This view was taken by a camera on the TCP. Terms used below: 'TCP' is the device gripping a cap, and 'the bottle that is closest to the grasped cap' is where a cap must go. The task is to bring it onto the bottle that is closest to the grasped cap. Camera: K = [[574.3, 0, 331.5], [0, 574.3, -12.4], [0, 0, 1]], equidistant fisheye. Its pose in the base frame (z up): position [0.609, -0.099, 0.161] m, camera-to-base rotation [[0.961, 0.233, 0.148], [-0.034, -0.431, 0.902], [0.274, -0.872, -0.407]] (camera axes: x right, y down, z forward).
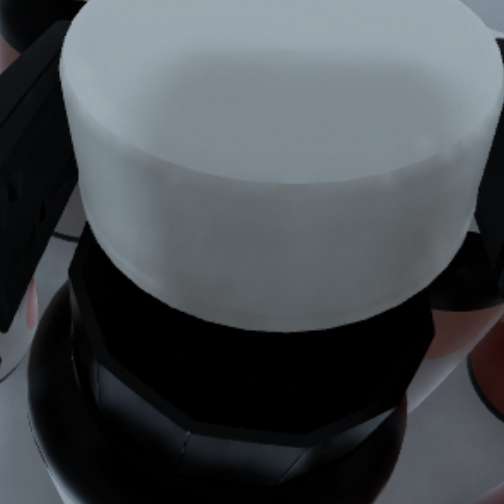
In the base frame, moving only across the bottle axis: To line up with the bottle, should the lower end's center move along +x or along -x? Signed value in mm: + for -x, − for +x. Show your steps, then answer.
Move right ≈ 2.0 mm, along [0.98, -0.18, 0.00]
Move farther from the camera ≈ -12.9 mm, along [0.18, 0.98, 0.00]
x: 2.0 × 0.98 + -12.9 × 0.18 = -0.4 mm
Final answer: 0.4

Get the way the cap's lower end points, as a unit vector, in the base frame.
[0.19, -0.01, -0.98]

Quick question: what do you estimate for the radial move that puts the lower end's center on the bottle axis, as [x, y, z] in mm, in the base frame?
[-0.4, -13.1, 0.0]

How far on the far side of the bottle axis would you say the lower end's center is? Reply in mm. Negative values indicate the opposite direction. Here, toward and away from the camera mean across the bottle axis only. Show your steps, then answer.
Lower end at (279, 162), bottle at (259, 275)
Gap along the axis ≈ 6.0 mm
Pushed straight on, it lands at (268, 194)
Its miss has a component of 79.3 px farther from the camera
Scale that way ≈ 6.15 px/mm
Offset = 79.3 / 6.15 = 12.9 mm
Final answer: 12.9

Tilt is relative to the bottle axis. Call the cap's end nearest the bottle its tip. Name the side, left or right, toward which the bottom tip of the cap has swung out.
right

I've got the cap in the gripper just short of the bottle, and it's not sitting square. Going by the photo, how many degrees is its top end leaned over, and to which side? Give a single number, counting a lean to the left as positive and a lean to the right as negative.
11°

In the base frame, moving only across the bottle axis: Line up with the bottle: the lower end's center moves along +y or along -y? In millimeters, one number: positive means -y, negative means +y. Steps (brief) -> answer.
Move right ≈ 2.0 mm, along [0.98, -0.18, 0.00]
Move farther from the camera ≈ -12.9 mm, along [0.18, 0.98, 0.00]
y: 2.0 × -0.18 + -12.9 × 0.98 = -13.0 mm
Final answer: 13.0

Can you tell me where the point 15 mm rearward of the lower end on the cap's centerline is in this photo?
(283, 59)

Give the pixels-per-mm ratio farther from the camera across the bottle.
6.9

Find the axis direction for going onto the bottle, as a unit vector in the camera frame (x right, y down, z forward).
[-0.27, 0.87, 0.41]

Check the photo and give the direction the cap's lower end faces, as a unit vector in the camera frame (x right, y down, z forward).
[-0.08, 0.90, 0.42]

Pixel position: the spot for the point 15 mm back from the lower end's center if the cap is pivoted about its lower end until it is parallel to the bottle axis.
(310, 63)

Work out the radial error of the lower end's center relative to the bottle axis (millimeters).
13.1 mm
